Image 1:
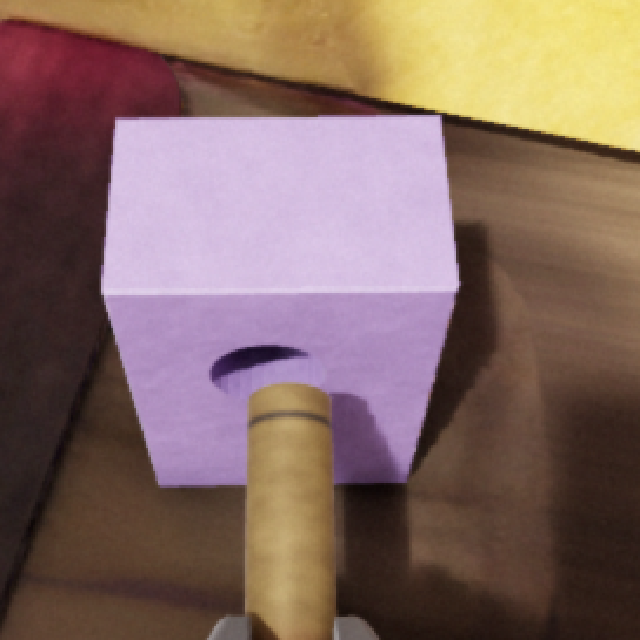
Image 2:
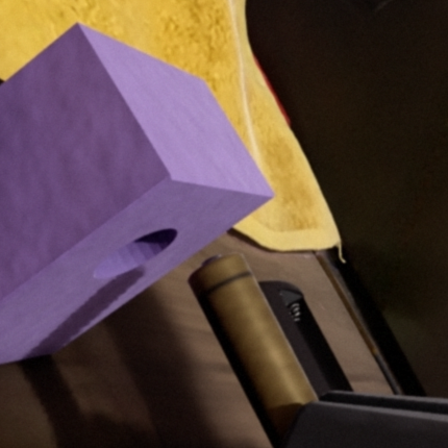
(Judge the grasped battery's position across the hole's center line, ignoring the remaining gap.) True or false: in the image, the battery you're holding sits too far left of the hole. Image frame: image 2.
False
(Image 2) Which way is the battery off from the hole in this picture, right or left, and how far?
Right, 10 mm
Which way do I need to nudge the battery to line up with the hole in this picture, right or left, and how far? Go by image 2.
Left, 10 mm
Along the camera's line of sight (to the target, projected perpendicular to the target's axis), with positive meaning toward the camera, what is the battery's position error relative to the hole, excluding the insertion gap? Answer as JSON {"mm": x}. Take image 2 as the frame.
{"mm": 1}
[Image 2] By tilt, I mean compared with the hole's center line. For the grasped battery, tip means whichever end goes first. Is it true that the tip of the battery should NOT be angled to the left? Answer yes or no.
no
